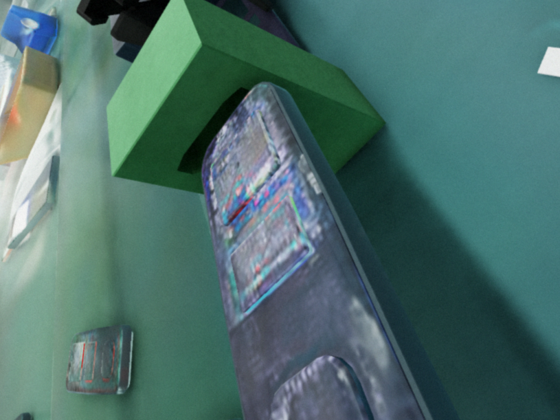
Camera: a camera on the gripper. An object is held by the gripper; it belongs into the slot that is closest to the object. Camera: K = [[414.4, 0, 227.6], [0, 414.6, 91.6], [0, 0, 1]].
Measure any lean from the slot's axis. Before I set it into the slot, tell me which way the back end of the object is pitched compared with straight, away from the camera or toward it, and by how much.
Toward the camera by 5°

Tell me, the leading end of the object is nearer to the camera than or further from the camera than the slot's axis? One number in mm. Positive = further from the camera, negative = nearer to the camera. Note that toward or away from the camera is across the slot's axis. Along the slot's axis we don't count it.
-11

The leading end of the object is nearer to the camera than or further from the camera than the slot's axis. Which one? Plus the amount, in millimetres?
Nearer, 11 mm

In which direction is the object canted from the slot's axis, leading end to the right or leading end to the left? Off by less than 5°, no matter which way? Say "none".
none

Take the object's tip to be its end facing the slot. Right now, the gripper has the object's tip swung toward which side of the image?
Right
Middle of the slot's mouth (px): x=216, y=134
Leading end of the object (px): x=238, y=120
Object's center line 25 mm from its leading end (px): x=253, y=168
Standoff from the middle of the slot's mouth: 8 mm
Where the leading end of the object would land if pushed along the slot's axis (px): x=232, y=106
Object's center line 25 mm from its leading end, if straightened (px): x=260, y=170
